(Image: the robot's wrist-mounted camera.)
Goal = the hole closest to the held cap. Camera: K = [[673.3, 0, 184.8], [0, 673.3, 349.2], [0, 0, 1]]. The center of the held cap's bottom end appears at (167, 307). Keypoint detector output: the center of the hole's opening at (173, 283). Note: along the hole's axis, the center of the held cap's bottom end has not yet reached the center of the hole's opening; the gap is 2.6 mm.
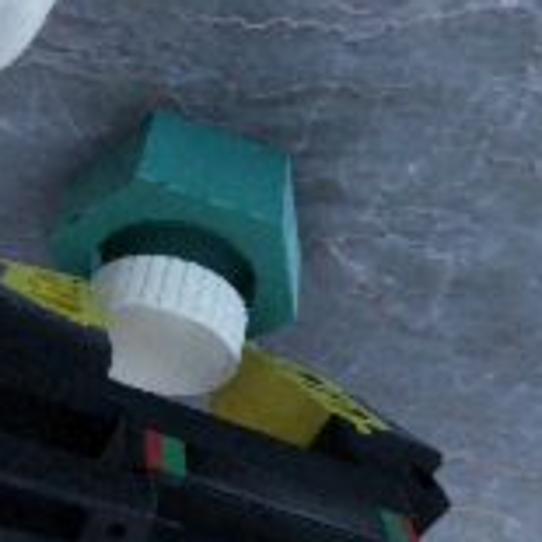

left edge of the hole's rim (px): (91, 266)
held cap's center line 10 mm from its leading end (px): (159, 339)
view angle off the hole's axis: 47.7°
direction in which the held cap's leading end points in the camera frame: [0.18, -0.83, 0.53]
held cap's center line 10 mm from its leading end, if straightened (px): (161, 337)
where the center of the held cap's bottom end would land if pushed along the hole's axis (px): (169, 300)

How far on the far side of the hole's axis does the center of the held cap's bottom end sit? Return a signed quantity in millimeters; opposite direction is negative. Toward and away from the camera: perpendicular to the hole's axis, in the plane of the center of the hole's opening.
6.9

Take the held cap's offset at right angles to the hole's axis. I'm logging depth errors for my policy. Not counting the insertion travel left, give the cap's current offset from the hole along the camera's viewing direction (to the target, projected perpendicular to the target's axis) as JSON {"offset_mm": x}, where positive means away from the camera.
{"offset_mm": 6.9}

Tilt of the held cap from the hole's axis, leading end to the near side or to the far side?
near side

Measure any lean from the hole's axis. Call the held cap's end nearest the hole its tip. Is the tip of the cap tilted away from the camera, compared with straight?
No

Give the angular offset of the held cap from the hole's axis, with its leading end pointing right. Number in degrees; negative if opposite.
1.6

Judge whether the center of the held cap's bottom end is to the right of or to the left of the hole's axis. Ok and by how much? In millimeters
left, 0.2 mm
